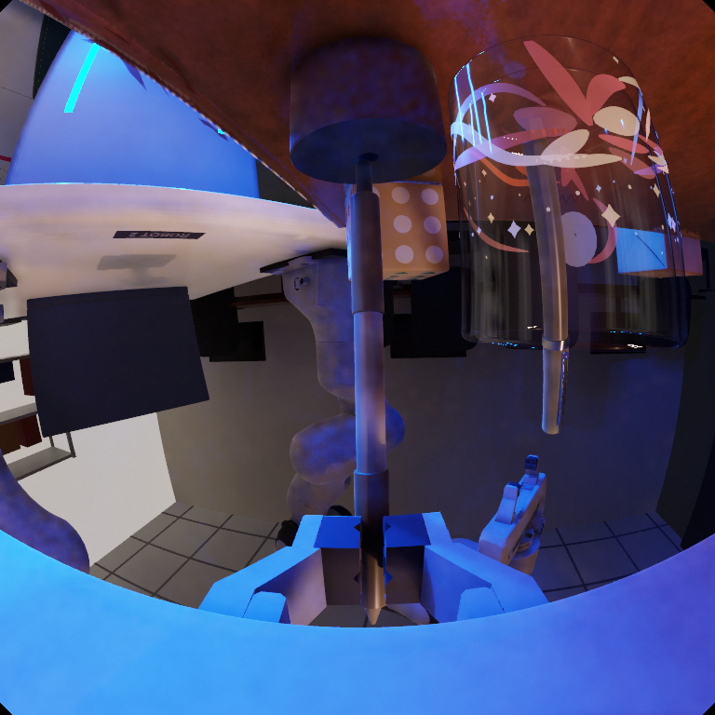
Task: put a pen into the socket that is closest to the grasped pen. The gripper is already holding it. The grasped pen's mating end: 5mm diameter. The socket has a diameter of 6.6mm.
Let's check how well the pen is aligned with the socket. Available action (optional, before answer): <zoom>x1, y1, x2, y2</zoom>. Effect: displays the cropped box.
<zoom>280, 130, 400, 250</zoom>
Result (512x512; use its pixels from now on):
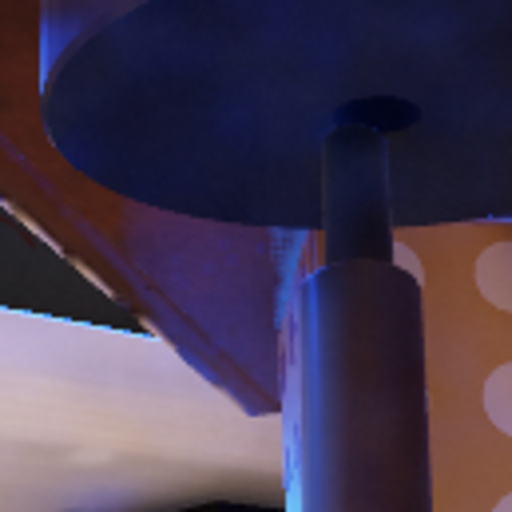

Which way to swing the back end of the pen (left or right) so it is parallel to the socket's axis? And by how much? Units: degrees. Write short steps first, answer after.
Leading end at (354, 140)
20 mm back along its center line: (362, 357)
If it were straight, that would be at (368, 383)
The difference has a component of 4.0 px left
At about 14.04 px/mm, that's 4.0 / 14.04 = 0.3 mm
Its back end leans asin(0.3 / 20) = 1° that way, so its leading end points right
So: Right, 1 degree

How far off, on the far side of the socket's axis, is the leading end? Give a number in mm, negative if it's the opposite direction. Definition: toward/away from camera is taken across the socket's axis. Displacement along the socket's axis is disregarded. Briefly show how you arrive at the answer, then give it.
Leading end at (354, 140), socket at (377, 115)
Gap along the axis ≈ 0.9 mm
Pushed straight in, it lands at (354, 130)
Its miss has a component of 14.1 px away from the camera
Scale that way ≈ 5.48 px/mm
Offset = 14.1 / 5.48 = 2.6 mm
So: 2.6

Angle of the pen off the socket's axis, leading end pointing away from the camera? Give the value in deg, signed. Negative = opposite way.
14
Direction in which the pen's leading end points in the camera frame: [-0.02, -0.99, 0.12]
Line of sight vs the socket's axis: 64 degrees
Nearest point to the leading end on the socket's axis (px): (377, 125)
